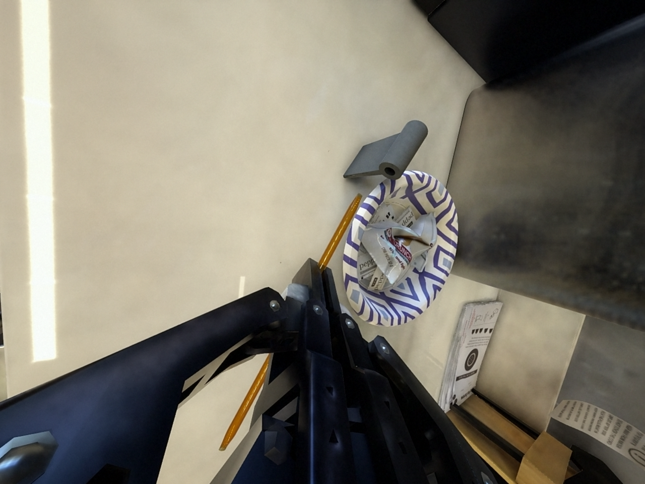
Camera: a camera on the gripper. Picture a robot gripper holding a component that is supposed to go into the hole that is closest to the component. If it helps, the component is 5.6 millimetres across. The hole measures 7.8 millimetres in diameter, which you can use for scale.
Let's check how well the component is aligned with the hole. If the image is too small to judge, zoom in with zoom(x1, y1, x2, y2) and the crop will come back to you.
zoom(300, 90, 440, 230)
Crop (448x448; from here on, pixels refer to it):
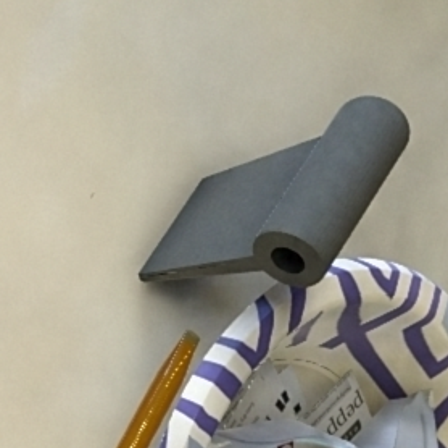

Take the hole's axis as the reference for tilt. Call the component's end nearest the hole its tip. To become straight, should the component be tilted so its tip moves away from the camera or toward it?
It should be tilted so its tip moves away from the camera.

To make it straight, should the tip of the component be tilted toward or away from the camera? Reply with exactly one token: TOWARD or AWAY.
AWAY

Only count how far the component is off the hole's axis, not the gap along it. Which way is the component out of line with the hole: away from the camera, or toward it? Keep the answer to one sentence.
It is out of line toward the camera.

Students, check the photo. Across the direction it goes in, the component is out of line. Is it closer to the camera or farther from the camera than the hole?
Closer

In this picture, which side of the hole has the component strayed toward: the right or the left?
It has strayed toward the left.
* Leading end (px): (193, 334)
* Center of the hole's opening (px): (287, 260)
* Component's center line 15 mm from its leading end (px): (157, 400)
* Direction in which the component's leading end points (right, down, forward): [0.48, -0.87, 0.07]
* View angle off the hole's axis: 56°
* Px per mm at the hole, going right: 4.8
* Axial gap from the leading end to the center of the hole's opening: 27.4 mm
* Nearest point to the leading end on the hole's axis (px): (220, 365)
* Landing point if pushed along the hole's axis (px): (263, 226)
